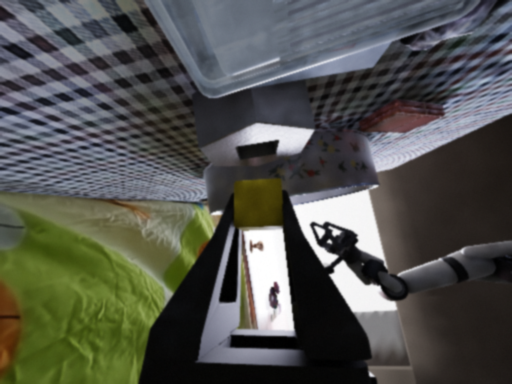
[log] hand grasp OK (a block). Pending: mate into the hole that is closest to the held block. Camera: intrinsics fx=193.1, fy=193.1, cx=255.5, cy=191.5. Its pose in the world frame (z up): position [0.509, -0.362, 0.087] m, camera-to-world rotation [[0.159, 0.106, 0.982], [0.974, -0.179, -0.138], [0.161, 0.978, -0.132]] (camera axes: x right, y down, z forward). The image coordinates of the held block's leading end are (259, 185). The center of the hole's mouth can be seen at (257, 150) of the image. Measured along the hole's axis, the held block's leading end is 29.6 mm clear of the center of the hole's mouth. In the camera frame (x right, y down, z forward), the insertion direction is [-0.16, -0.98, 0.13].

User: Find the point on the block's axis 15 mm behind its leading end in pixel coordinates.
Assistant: (260, 209)
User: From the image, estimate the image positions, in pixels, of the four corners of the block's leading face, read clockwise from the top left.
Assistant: (233, 180), (281, 177), (280, 190), (242, 192)
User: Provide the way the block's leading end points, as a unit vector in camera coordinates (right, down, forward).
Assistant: [-0.03, -0.96, 0.27]
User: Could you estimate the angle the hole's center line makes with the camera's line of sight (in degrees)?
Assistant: 71
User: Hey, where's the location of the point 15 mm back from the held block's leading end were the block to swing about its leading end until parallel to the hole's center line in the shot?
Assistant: (263, 209)
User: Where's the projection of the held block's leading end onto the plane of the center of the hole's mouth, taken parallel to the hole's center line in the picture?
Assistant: (252, 142)
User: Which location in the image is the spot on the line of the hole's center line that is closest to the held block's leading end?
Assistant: (264, 189)
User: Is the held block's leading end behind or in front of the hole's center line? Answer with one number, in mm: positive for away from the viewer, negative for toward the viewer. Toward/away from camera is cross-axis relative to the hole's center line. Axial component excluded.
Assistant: -18.4
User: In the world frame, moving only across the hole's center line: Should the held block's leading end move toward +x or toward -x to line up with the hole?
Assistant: +x
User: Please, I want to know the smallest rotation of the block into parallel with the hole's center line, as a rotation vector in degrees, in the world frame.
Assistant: [-6, 9, 0]
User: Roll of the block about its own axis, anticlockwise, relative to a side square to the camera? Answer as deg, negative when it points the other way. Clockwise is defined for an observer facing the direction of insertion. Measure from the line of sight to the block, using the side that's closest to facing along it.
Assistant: +5
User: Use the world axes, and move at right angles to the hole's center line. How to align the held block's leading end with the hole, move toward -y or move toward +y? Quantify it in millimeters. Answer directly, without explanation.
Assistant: 0.8 mm +y
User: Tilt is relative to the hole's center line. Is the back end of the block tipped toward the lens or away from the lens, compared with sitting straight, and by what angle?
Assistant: Toward the lens, 9°
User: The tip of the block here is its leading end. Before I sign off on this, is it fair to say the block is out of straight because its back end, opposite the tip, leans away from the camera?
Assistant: No
